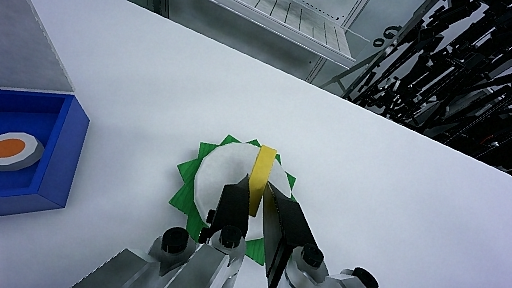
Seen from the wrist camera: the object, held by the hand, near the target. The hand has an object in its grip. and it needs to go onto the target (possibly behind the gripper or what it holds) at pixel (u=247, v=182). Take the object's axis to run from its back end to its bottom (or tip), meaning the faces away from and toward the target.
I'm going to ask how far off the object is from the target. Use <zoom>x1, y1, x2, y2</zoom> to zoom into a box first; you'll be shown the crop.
<zoom>160, 48, 400, 288</zoom>
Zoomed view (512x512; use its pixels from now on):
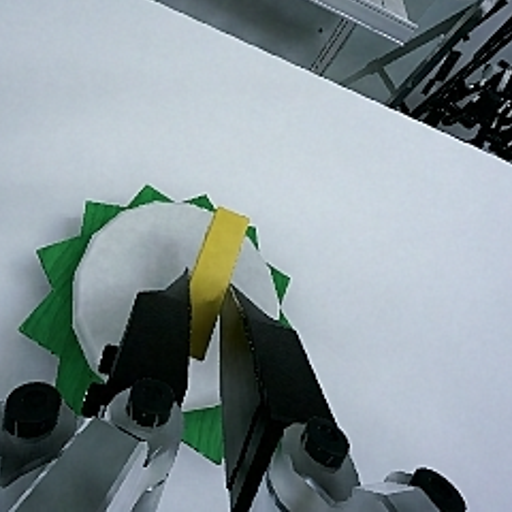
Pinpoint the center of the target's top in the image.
x=187, y=286
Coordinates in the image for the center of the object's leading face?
x=205, y=283
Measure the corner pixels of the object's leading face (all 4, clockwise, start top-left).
x=211, y=216, x=242, y=228, x=197, y=363, x=161, y=348
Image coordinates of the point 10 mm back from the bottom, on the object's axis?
x=211, y=276
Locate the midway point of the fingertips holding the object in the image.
x=204, y=278
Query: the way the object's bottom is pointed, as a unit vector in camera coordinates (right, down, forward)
[-0.18, 0.40, 0.90]
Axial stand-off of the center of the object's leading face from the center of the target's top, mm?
19 mm
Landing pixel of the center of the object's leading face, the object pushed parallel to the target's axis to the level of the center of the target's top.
x=187, y=304
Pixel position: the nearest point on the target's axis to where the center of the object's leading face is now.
x=205, y=264
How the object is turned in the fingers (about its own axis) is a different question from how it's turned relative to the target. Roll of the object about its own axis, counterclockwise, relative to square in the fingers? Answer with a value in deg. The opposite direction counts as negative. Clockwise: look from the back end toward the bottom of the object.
-8
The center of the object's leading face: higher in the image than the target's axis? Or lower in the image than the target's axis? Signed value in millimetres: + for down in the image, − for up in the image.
7
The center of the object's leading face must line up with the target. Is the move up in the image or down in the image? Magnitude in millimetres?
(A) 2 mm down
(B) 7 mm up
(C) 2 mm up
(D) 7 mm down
B
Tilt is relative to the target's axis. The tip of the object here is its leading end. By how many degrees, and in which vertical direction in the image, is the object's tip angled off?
11° up
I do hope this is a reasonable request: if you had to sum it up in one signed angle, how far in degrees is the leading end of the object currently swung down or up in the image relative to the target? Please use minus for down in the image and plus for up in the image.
+11°
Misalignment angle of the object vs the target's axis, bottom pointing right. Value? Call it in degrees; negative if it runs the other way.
9
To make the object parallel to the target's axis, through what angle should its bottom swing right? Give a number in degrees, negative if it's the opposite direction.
-9
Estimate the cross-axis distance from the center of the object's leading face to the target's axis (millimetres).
7
